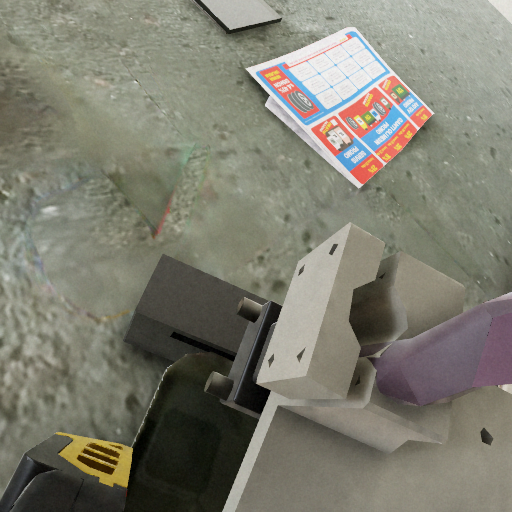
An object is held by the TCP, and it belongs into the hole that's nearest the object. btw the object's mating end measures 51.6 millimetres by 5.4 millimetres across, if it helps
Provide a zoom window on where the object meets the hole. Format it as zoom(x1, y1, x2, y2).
zoom(120, 232, 400, 512)
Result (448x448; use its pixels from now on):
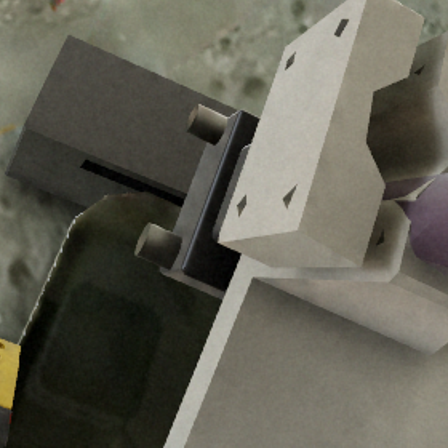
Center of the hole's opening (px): (165, 196)
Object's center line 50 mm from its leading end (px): (122, 391)
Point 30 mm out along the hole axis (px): (134, 298)
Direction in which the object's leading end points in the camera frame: [0.26, -0.78, 0.57]
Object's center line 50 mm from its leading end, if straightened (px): (127, 393)
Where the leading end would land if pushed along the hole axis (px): (182, 202)
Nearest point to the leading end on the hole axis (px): (163, 203)
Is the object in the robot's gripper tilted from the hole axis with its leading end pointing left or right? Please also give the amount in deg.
Right, 1°
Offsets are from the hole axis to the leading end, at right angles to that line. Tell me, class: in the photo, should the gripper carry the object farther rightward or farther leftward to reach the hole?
It should carry it farther leftward.
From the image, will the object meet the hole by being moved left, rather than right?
Yes
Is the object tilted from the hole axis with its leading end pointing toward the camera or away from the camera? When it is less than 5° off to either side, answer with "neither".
neither
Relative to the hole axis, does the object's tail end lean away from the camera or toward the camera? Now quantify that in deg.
Away, 1°
